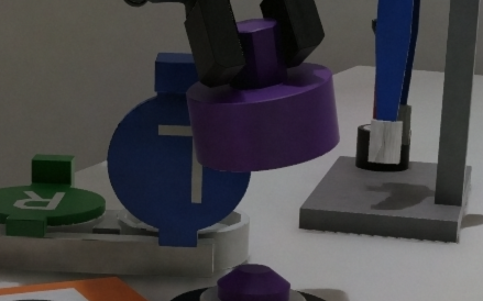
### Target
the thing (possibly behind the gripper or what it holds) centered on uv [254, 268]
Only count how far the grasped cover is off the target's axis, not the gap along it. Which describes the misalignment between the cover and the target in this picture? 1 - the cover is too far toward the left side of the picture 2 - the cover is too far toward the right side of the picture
2

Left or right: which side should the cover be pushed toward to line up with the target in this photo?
left

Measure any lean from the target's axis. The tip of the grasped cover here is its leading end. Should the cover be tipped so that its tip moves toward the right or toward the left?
Its tip should move toward the left.

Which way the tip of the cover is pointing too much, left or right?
It points too much to the right.

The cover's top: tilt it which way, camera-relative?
Away from the camera.

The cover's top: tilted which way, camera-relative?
Toward the camera.
